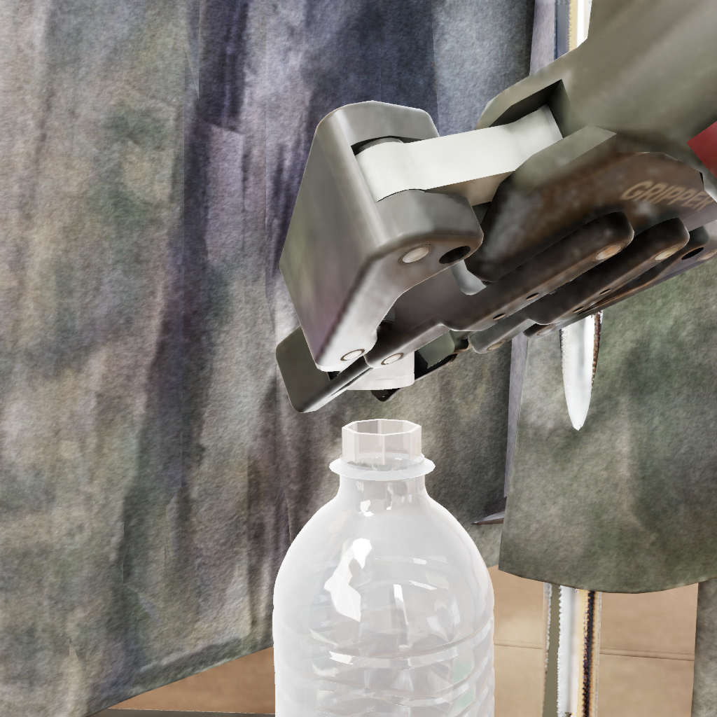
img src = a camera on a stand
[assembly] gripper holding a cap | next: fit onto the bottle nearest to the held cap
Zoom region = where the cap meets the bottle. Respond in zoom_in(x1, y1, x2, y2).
zoom_in(270, 260, 470, 460)
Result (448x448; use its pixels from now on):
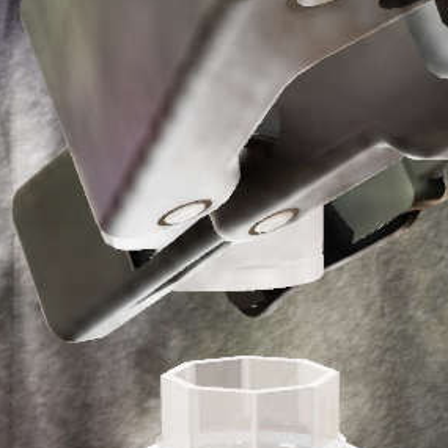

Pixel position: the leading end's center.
(213, 274)

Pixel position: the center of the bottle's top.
(249, 373)

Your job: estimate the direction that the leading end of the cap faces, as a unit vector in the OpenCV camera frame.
[0.01, 0.99, 0.11]

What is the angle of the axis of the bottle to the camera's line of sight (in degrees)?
78

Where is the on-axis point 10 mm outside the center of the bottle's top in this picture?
(248, 298)

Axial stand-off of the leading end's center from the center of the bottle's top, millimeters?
13 mm

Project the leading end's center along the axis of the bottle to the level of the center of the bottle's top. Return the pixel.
(214, 374)

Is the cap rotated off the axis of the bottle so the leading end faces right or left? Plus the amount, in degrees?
0°

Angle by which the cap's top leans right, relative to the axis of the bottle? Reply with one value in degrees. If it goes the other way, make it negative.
0

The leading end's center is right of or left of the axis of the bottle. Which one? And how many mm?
5 mm left

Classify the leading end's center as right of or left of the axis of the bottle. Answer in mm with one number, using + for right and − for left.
-5
